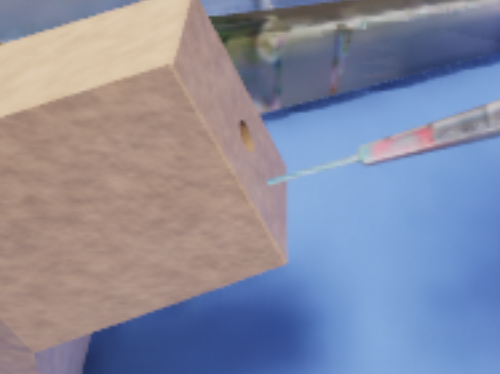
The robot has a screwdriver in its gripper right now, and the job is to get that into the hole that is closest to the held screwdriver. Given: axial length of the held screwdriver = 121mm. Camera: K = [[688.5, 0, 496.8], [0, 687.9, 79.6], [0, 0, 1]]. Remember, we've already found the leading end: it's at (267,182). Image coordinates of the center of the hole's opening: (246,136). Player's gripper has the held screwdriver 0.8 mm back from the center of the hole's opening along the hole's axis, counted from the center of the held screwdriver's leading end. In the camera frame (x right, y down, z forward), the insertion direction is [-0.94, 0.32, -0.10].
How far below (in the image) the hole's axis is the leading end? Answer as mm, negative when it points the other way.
10.1

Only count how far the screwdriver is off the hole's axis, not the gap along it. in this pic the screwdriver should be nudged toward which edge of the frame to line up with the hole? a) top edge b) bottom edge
a

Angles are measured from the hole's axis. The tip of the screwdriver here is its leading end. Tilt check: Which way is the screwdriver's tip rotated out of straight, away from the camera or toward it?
The tip is rotated 4° toward the camera.

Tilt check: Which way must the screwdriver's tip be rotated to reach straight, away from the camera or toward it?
The tip must be rotated 4° away from the camera.

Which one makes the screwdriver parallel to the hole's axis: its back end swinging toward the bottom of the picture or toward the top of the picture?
up

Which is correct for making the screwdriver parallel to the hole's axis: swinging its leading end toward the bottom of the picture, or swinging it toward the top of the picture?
down

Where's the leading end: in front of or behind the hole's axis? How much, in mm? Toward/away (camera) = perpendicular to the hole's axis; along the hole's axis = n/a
behind, 0.9 mm
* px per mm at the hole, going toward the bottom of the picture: 5.1
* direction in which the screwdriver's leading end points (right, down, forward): [-0.95, 0.26, -0.17]
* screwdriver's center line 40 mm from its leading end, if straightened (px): (458,118)
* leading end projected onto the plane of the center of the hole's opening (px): (263,184)
